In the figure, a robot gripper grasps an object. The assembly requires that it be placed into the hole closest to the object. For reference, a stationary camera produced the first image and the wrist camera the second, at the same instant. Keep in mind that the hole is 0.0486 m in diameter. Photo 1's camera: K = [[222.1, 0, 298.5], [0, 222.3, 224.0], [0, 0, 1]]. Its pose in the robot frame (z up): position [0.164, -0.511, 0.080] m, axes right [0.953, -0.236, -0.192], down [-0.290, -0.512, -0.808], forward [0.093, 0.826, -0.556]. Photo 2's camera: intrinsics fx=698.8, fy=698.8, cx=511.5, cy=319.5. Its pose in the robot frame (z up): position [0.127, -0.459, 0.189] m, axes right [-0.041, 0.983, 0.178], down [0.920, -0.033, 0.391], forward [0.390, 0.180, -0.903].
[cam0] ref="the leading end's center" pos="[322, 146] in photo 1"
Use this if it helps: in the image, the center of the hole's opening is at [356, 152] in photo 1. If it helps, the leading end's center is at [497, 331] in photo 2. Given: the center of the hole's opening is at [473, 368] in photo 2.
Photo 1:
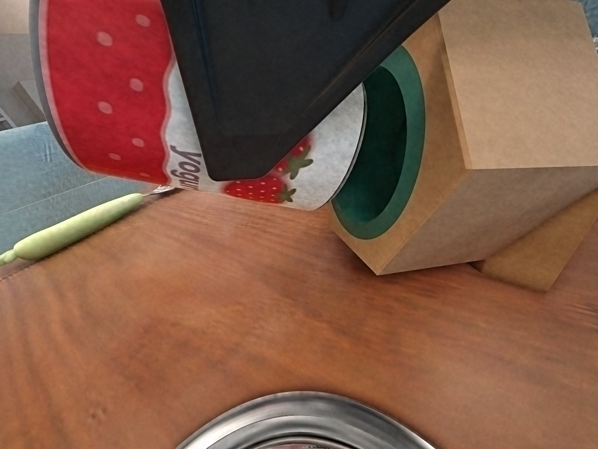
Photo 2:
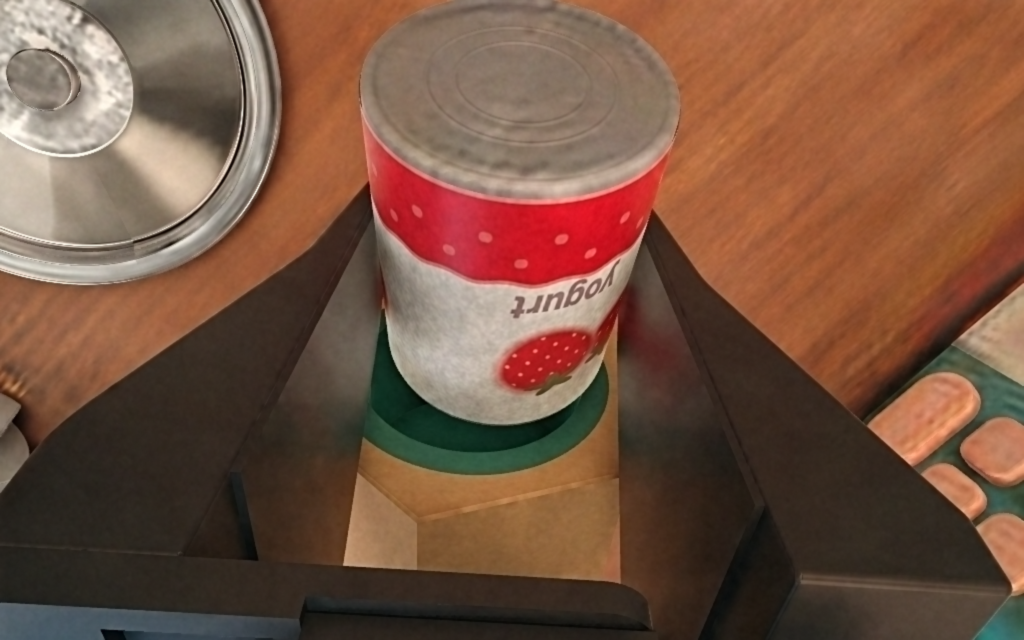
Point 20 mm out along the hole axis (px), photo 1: [300, 152]
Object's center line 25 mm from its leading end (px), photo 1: [250, 123]
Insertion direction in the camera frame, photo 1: [0.97, -0.08, 0.23]
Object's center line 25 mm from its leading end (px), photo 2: [505, 252]
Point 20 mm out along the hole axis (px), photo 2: [478, 294]
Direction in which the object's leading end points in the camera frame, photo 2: [-0.07, 0.59, 0.80]
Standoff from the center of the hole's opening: 10.8 mm
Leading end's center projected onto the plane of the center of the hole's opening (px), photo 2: [494, 370]
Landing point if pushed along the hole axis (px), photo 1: [351, 146]

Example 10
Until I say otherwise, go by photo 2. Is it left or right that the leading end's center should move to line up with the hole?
Left

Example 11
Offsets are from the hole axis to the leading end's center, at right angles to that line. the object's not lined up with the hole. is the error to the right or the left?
to the right

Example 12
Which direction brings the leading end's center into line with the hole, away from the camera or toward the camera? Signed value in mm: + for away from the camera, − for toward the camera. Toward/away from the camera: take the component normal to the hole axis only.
0.1

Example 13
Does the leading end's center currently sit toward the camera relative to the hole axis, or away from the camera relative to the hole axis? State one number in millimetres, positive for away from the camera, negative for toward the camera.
-0.1

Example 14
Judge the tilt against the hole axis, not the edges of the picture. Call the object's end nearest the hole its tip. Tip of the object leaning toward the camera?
No

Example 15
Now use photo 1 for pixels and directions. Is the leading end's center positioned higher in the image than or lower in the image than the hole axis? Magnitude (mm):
1.9 mm higher

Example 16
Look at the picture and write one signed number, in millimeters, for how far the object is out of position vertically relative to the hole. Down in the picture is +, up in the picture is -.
-1.9 mm

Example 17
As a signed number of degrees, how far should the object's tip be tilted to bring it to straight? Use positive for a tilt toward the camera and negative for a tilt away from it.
+7°

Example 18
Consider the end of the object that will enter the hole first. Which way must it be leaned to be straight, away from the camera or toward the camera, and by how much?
Toward the camera, 7°
